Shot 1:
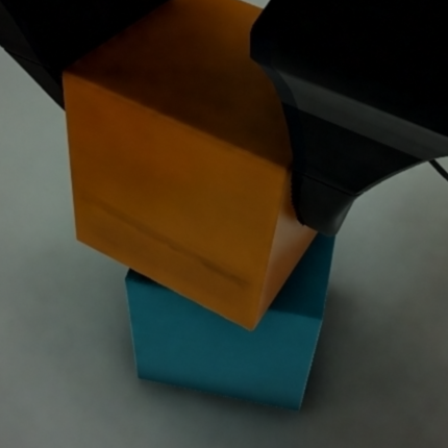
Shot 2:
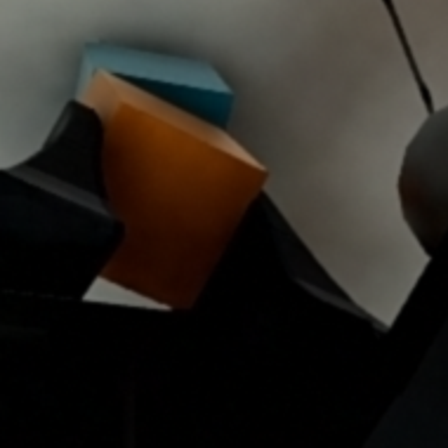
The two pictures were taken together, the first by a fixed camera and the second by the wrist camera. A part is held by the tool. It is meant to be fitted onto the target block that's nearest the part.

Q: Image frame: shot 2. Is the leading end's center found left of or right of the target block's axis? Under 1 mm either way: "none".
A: Left
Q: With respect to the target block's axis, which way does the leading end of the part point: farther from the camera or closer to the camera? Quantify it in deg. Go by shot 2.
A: Farther, 1°
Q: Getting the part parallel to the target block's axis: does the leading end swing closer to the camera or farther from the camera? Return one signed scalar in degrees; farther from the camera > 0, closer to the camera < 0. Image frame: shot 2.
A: -1
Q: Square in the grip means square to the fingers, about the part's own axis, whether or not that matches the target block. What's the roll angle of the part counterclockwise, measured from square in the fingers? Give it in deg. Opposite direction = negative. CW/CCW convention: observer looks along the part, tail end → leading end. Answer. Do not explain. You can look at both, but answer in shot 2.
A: -1
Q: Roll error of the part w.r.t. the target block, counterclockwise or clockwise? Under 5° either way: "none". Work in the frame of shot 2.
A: Clockwise
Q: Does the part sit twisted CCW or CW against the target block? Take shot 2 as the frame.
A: It sits twisted 17° CW.
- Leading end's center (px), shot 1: (213, 223)
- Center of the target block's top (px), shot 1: (243, 225)
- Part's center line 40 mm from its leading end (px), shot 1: (233, 60)
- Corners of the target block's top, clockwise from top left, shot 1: (178, 148), (345, 179), (323, 321), (122, 280)
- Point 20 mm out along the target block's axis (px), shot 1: (248, 158)
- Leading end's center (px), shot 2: (127, 162)
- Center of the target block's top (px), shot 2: (149, 150)
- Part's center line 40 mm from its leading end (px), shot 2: (156, 213)
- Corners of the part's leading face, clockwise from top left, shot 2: (97, 66), (223, 130), (155, 250), (30, 194)
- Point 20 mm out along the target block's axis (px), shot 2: (159, 175)
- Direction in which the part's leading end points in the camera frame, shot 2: [-0.12, -0.27, 0.96]
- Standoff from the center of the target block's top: 3.1 mm
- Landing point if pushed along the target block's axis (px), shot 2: (126, 158)
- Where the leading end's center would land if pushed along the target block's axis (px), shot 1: (212, 232)
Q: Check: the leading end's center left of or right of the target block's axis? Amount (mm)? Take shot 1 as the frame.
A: Left, 6.5 mm
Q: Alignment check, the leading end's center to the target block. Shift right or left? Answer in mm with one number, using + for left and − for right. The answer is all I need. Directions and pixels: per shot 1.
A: -6.5
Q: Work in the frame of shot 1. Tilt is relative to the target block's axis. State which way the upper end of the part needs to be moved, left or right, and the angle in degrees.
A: Left, 4 degrees
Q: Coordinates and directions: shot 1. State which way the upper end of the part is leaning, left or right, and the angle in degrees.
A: Right, 4 degrees
